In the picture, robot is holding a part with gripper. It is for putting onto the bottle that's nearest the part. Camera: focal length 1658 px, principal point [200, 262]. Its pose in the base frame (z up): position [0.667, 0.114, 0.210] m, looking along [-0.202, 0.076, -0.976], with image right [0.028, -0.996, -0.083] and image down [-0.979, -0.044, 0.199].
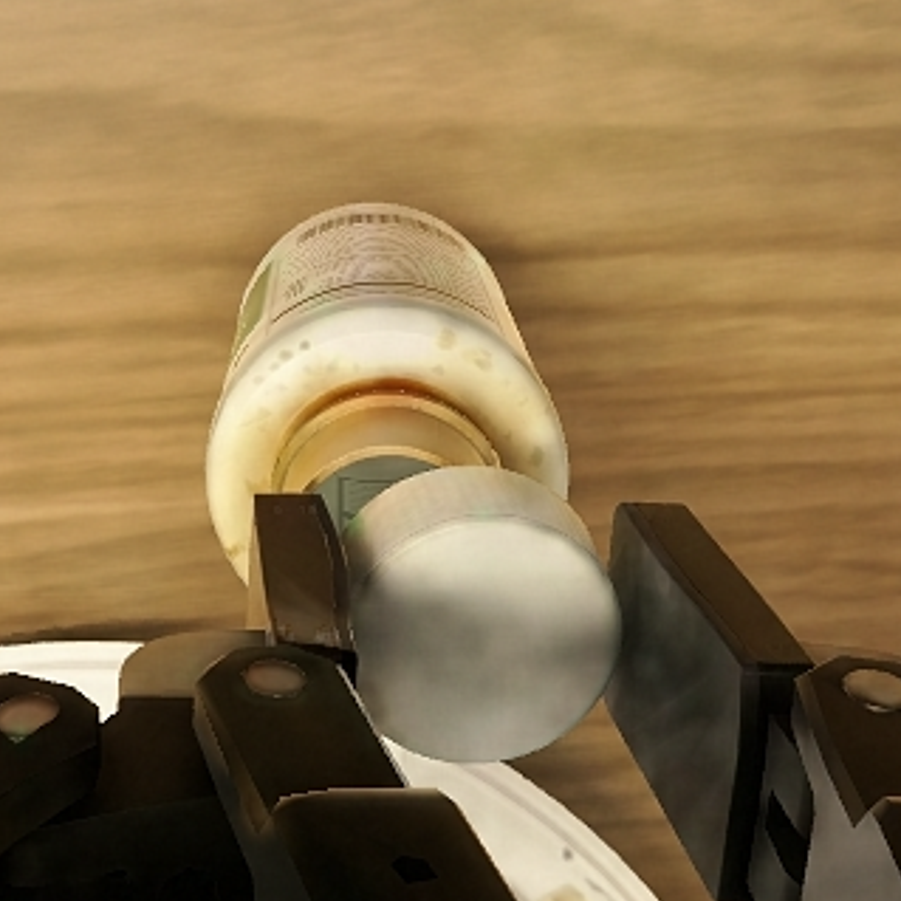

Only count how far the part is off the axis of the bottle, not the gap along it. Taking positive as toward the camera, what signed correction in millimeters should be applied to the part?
+2.9 mm

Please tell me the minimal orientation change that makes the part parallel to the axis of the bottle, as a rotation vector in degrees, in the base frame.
[-7, 6, 0]

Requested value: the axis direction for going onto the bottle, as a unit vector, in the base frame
[0.00, 0.00, -1.00]

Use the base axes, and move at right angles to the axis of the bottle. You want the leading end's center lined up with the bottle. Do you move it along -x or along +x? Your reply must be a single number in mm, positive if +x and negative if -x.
1.7

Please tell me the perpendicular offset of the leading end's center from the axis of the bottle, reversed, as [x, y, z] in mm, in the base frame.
[1.7, 6.7, 0.0]

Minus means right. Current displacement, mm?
-6.3 mm

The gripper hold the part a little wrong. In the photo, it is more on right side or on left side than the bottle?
Right side

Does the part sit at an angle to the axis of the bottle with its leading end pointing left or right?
left

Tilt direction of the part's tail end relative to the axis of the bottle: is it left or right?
right

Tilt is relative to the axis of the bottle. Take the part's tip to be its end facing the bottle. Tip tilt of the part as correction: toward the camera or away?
As correction, the tip should be tilted 7° away from the camera.

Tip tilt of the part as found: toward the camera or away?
As found, the tip is tilted 7° toward the camera.

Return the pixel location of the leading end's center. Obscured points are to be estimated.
[459, 588]

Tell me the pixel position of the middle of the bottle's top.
[391, 547]

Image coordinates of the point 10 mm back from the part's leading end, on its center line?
[479, 640]

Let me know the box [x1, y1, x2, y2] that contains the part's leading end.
[321, 461, 597, 709]

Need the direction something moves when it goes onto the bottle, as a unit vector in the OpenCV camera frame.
[0.08, -0.20, 0.98]

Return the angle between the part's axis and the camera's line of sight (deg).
31

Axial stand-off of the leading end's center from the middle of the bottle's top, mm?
5.8 mm

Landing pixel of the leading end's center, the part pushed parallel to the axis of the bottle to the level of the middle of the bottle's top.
[455, 566]

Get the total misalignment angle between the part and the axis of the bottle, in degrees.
9
